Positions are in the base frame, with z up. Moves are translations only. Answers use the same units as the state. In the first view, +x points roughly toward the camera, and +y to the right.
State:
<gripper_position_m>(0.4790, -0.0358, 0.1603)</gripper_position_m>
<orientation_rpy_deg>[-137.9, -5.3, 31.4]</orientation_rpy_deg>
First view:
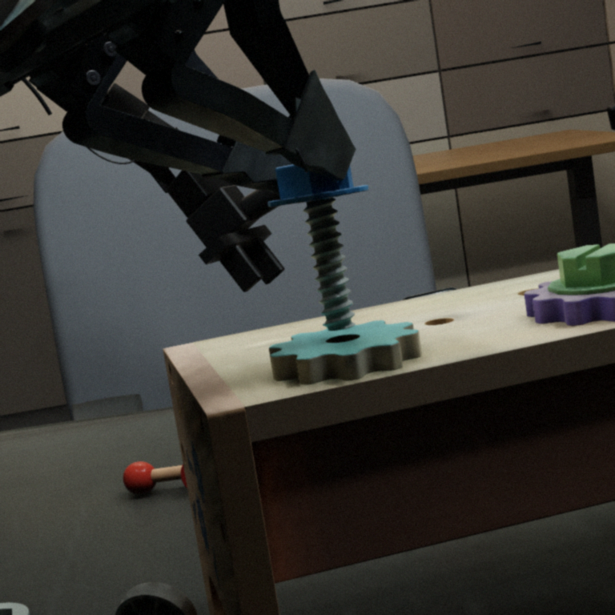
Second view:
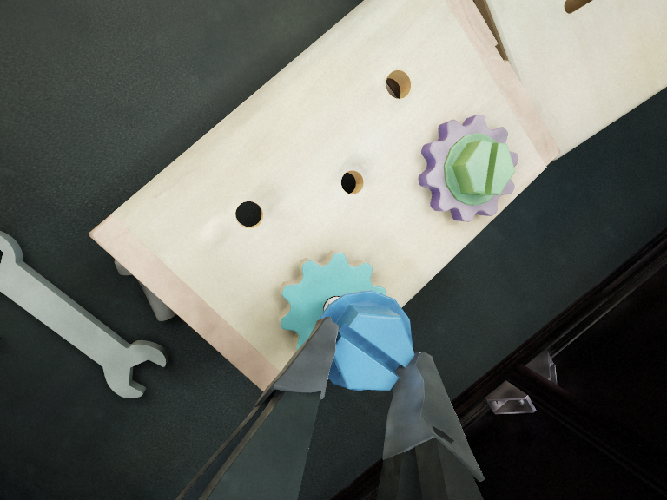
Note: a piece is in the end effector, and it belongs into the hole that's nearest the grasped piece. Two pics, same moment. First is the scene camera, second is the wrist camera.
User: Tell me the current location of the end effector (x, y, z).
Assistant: (0.4790, -0.0358, 0.1603)

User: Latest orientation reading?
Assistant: [-137.9, -5.3, 31.4]
